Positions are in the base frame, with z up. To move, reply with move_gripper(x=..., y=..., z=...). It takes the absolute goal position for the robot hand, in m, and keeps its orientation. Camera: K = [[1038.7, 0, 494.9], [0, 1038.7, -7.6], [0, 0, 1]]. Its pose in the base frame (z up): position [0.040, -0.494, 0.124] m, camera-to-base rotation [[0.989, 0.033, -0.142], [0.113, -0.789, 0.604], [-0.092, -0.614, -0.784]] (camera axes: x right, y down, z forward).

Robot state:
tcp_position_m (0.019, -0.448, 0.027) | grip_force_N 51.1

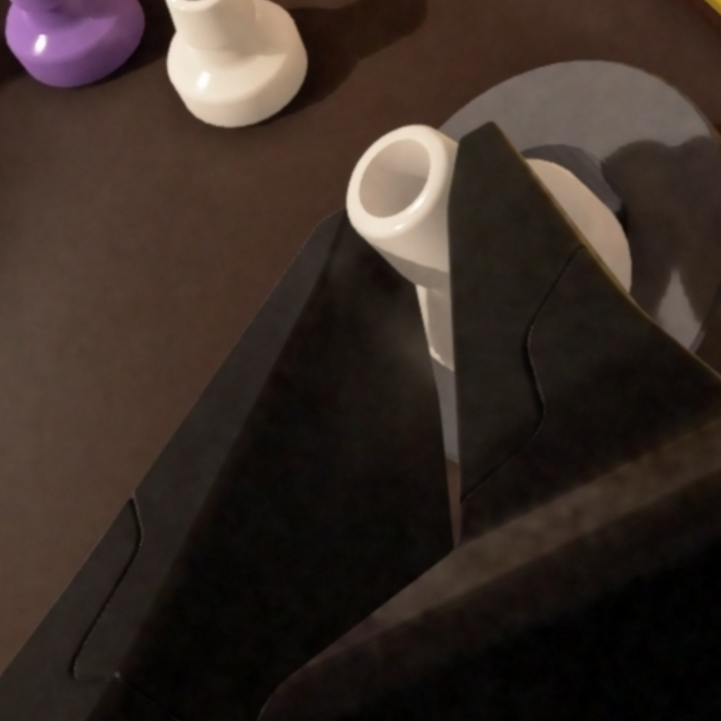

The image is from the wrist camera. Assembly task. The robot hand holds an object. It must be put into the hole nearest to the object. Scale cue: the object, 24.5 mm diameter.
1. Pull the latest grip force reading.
51.1 N
